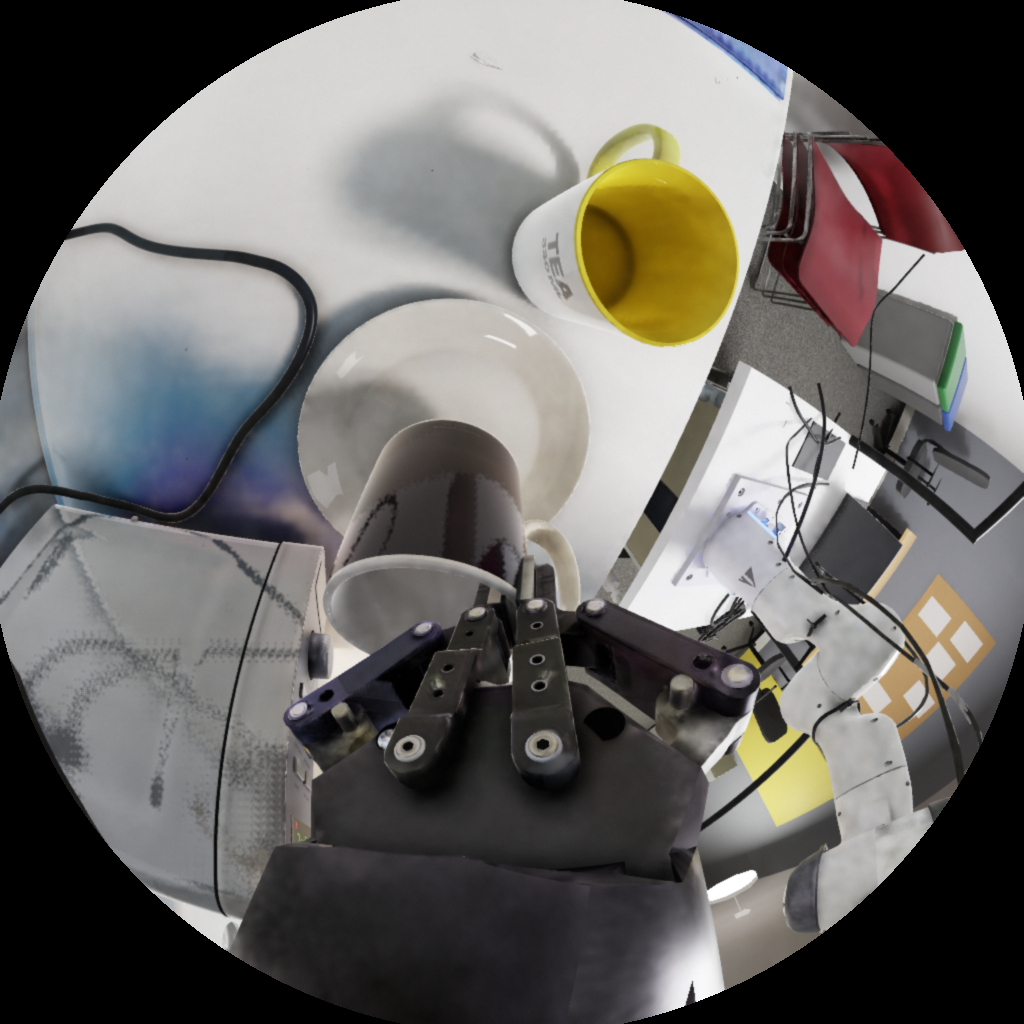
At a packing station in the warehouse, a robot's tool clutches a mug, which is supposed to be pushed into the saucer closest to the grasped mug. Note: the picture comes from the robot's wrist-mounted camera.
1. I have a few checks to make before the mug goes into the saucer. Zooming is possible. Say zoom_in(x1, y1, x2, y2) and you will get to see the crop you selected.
zoom_in(200, 250, 710, 760)
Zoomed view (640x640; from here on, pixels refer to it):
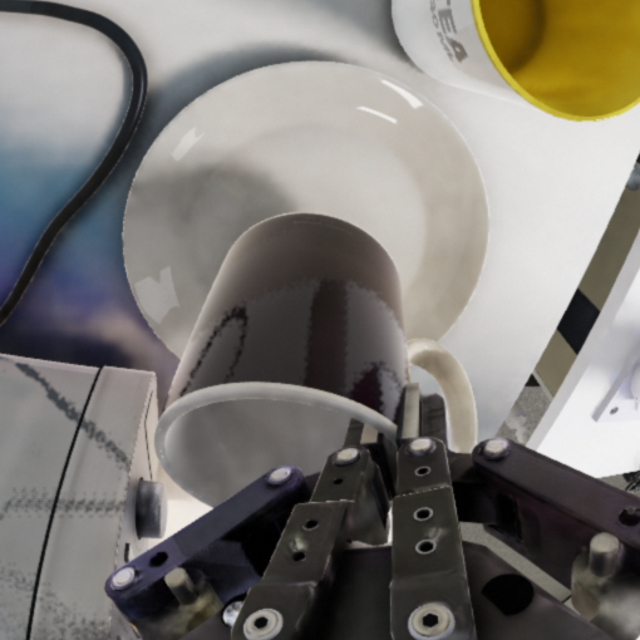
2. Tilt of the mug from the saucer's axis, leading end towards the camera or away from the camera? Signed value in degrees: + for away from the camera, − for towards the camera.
-5.5
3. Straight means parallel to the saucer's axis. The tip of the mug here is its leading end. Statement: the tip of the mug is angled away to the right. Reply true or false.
true
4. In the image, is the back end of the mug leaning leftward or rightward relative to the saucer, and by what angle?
Leftward, 11.8°
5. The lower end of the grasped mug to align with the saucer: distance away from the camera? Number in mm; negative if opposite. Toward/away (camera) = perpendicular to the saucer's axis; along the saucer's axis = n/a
-10.2
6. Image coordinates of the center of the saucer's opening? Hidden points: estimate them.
(311, 258)
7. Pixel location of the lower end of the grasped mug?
(310, 289)
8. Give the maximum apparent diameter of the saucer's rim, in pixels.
360 px
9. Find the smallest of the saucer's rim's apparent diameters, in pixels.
326 px
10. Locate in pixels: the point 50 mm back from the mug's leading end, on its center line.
(298, 364)
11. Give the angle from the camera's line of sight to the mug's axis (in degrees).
37.2°
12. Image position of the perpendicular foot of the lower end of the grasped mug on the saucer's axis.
(313, 269)
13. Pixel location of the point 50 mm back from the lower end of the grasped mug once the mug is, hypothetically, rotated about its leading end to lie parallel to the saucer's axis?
(321, 352)
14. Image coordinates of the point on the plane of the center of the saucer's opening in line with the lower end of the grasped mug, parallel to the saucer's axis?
(308, 277)
